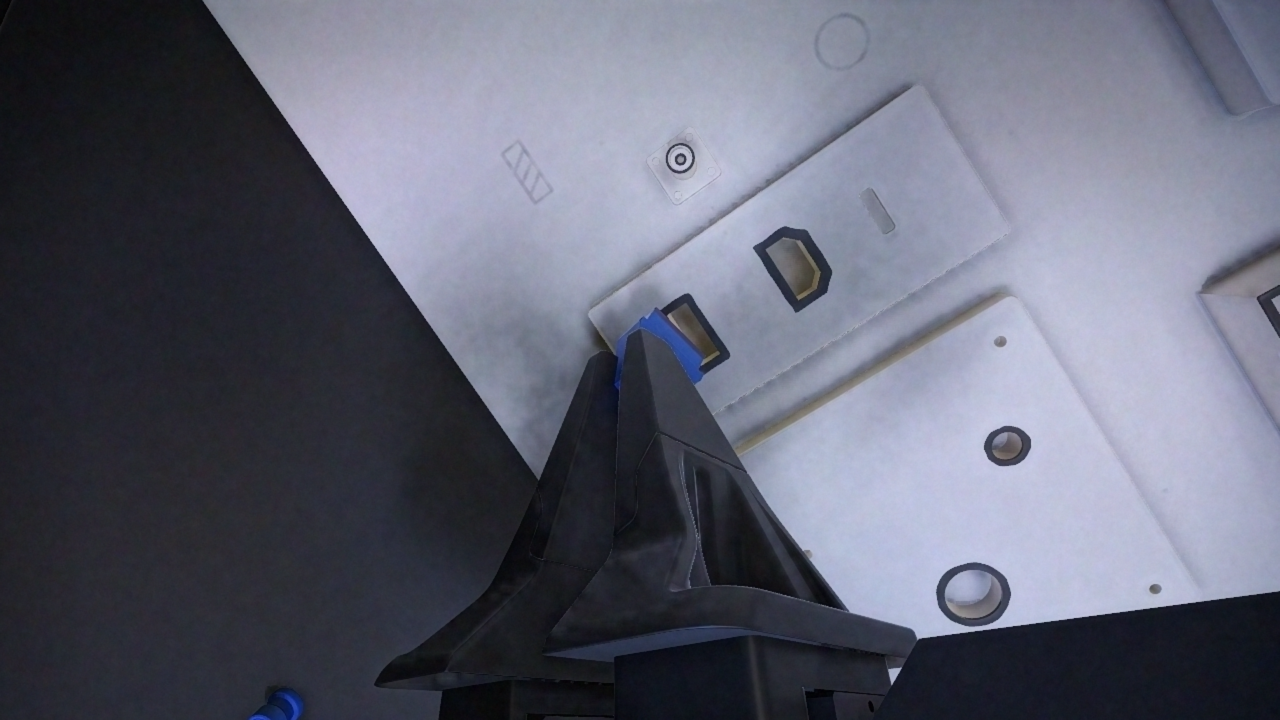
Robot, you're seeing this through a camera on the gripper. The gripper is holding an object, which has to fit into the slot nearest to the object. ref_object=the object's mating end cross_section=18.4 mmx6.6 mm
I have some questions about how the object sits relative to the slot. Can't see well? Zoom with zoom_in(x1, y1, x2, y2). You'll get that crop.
zoom_in(600, 270, 760, 430)
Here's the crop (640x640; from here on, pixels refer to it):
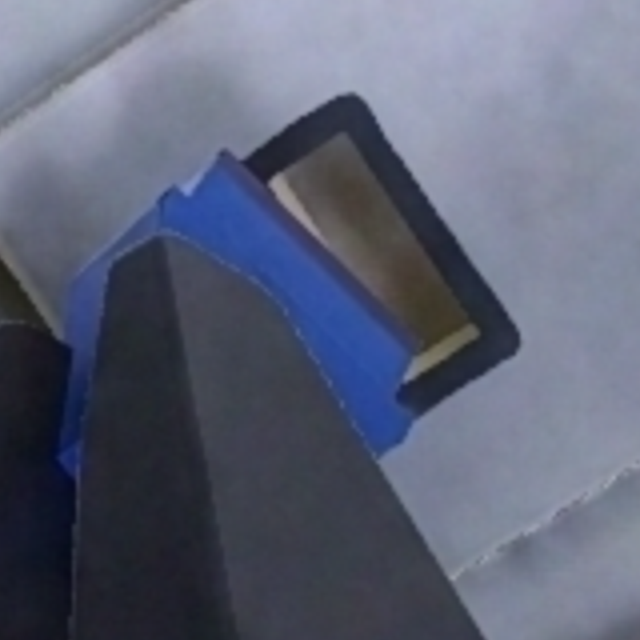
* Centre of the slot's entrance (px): (373, 259)
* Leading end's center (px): (292, 273)
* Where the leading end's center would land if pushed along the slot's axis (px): (321, 225)

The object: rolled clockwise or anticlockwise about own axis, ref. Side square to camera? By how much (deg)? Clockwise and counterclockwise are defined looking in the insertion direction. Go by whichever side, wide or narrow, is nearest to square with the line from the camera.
Clockwise, 14°

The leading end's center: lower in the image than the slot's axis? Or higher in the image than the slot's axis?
Higher

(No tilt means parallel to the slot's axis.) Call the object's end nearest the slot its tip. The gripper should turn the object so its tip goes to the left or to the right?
So the tip goes to the left.

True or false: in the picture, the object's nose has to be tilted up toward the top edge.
False

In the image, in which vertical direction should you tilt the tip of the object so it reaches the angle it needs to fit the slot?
Down

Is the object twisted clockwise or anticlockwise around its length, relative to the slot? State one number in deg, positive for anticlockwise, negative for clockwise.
10
